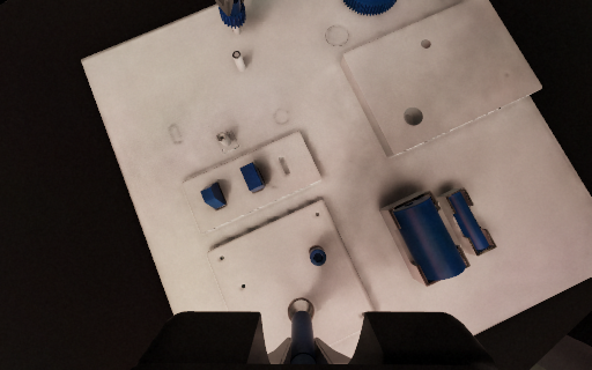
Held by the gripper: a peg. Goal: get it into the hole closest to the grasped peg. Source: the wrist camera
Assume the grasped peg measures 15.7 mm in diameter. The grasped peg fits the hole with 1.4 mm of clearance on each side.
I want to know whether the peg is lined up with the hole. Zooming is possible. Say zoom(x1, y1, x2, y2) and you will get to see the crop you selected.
zoom(240, 250, 360, 370)
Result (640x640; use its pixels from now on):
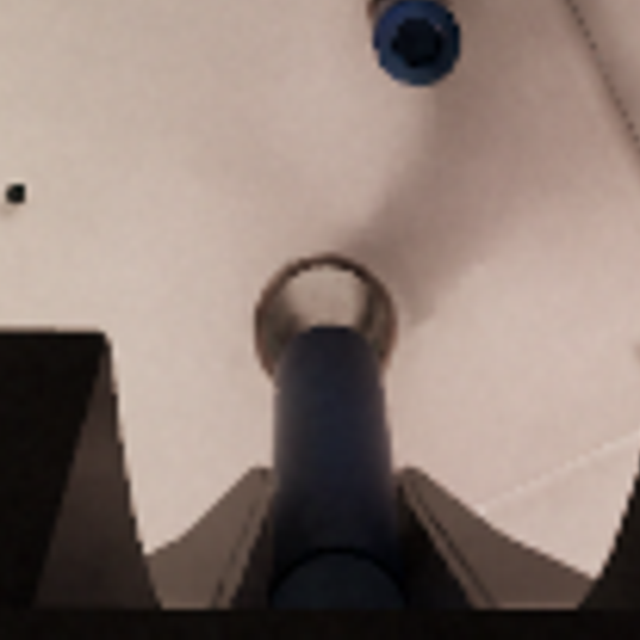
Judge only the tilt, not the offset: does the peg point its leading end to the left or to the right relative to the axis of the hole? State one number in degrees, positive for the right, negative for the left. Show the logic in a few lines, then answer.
Leading end at [328, 378]
30 mm back along its center line: [334, 510]
If it were straight, that would be at [335, 508]
The difference has a component of 1.4 px to the left
At about 8.43 px/mm, that's 1.4 / 8.43 = 0.2 mm
Its rear end leans asin(0.2 / 30) = 0° that way
So: 0
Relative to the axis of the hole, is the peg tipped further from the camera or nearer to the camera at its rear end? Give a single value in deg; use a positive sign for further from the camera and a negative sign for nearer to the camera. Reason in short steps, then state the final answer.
If it were straight, the peg would be seen about 26° from end-on
It's seen about 26° from end-on
Its rear end leans 26 - 26 = 0°
So: 0
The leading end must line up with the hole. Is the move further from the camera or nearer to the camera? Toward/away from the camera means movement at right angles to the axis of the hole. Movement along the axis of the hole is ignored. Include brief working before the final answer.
Leading end at [328, 378], hole at [326, 330]
Gap along the axis ≈ 10.6 mm
Pushed straight in, it lands at [327, 342]
Its miss has a component of 12.7 px further from the camera
Scale that way ≈ 6.83 px/mm
Offset = 12.7 / 6.83 = 1.9 mm
So: Nearer
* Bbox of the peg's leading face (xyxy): [275, 322, 382, 435]
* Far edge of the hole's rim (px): [329, 394]
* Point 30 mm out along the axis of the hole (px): [331, 441]
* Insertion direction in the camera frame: [0.00, 0.11, 0.99]
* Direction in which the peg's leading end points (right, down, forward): [0.01, 0.11, 0.99]
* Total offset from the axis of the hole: 1.9 mm
